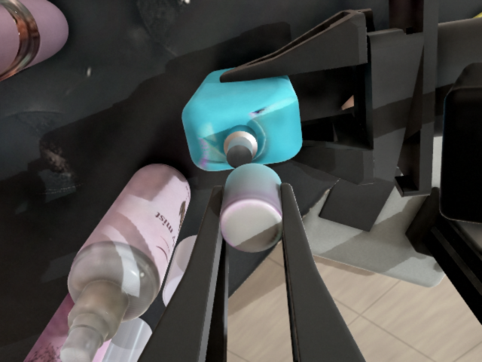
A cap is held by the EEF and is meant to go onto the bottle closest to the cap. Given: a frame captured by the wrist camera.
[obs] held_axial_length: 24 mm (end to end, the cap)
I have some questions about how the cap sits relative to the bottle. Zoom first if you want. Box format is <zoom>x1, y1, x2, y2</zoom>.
<zoom>190, 140, 320, 270</zoom>
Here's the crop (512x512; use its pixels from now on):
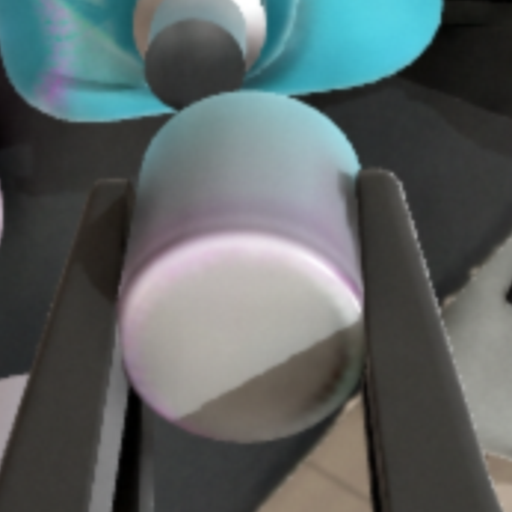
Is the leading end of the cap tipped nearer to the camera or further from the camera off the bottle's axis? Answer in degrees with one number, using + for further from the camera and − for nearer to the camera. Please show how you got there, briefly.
If it were straight, the cap would be seen about 26° from end-on
It's seen about 31° from end-on
Its back end leans 31 - 26 = 5° further from the camera, so its leading end points nearer to the camera
So: -5
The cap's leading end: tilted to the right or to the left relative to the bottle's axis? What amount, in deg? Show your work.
Leading end at (250, 190)
20 mm back along its center line: (242, 315)
If it were straight, that would be at (249, 297)
The difference has a component of 5.2 px to the left
At about 12.08 px/mm, that's 5.2 / 12.08 = 0.4 mm
Its back end leans asin(0.4 / 20) = 1° that way, so its leading end points to the right
So: right, 1 deg
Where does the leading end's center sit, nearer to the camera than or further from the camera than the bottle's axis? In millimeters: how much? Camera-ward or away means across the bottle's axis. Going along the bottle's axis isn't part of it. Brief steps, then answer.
Leading end at (250, 190), bottle at (194, 67)
Gap along the axis ≈ 8.9 mm
Pushed straight on, it lands at (251, 151)
Its miss has a component of 80.8 px further from the camera
Scale that way ≈ 9.36 px/mm
Offset = 80.8 / 9.36 = 8.6 mm
So: further, 8.6 mm
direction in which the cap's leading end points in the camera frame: [0.06, -0.50, 0.87]
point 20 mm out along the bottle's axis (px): (185, 152)
